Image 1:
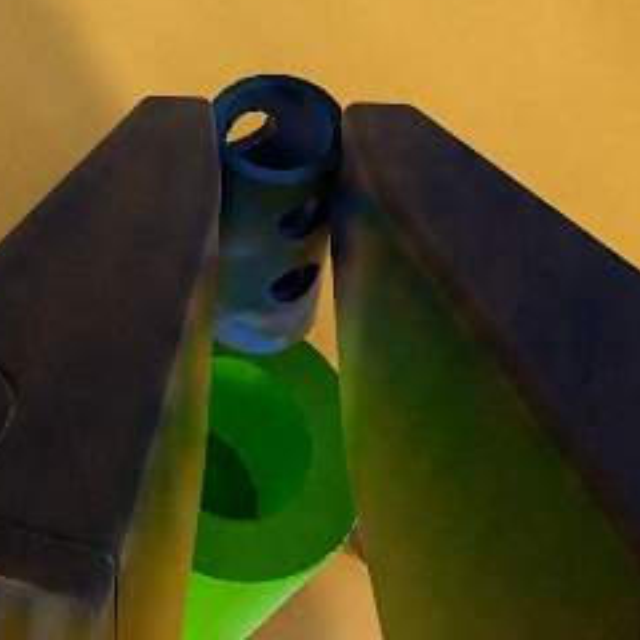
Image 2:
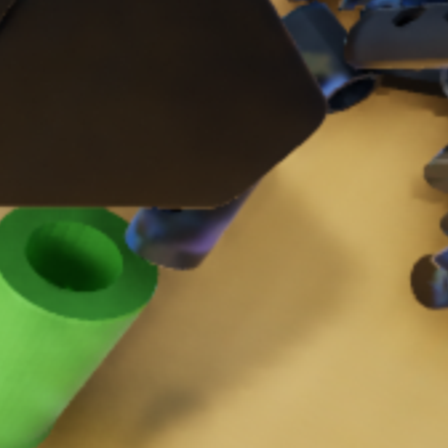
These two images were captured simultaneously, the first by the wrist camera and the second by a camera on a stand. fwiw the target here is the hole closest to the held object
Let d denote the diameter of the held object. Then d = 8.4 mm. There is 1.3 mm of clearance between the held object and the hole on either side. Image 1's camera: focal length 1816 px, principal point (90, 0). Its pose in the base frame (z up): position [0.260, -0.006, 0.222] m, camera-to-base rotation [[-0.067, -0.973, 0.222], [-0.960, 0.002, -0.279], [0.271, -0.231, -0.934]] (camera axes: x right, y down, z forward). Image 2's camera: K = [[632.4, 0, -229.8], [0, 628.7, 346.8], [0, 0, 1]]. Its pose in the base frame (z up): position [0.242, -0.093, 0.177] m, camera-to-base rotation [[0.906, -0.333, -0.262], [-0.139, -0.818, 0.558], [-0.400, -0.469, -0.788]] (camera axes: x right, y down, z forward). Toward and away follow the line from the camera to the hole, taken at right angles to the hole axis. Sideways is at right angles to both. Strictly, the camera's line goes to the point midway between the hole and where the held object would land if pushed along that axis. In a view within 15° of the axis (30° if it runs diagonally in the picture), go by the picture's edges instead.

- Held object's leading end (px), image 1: (255, 302)
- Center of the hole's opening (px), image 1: (230, 436)
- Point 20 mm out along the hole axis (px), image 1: (343, 297)
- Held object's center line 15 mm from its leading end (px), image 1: (273, 159)
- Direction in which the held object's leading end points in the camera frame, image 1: [-0.01, 0.70, 0.72]
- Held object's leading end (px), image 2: (161, 249)
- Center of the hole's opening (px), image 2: (73, 255)
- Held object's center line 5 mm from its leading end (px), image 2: (185, 211)
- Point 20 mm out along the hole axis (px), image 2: (154, 111)
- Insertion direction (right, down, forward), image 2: [0.03, 0.54, 0.84]
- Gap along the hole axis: 2.5 mm
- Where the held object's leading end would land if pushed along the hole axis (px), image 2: (150, 264)
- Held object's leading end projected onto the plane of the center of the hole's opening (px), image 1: (243, 318)
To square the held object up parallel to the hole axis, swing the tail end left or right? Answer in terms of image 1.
Right
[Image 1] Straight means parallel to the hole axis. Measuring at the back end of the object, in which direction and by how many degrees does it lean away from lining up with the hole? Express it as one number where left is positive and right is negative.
+16.0°
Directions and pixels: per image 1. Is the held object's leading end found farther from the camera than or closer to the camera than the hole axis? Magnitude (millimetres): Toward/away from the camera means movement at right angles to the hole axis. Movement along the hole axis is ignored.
Farther, 7.7 mm
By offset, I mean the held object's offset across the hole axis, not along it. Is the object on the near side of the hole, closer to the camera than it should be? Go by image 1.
No
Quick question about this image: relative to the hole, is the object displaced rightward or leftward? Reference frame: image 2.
It's displaced rightward.
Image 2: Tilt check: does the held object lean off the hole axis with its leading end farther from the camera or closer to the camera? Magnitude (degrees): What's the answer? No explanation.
Closer, 16.0°
